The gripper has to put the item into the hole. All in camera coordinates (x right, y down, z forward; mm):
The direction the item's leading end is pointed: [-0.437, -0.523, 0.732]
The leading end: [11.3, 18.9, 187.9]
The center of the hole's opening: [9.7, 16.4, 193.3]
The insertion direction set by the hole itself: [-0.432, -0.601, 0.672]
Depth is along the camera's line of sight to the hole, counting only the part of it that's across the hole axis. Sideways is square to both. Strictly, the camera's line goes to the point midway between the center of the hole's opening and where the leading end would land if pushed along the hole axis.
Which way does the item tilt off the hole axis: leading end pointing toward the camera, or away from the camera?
Away

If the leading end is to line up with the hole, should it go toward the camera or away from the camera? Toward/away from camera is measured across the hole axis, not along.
Away

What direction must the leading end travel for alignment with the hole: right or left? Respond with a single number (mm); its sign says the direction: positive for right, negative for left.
0

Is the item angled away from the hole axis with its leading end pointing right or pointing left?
Left
